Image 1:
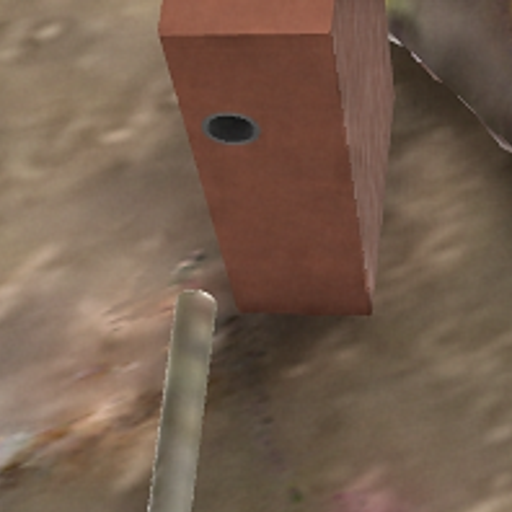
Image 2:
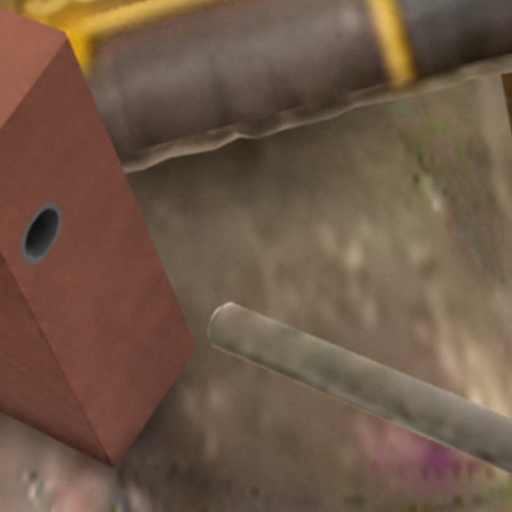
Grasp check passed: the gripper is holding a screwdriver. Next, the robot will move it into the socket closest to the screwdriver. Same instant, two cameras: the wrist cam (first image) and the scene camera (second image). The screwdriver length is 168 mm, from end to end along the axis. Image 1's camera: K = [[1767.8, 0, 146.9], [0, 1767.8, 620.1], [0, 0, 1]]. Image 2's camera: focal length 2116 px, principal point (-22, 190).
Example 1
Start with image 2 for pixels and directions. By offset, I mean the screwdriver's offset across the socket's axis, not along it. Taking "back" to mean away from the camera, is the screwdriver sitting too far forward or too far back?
too far forward
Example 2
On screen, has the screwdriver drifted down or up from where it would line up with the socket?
Down
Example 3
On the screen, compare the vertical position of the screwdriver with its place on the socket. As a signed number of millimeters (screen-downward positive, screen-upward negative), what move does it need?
-1.2 mm
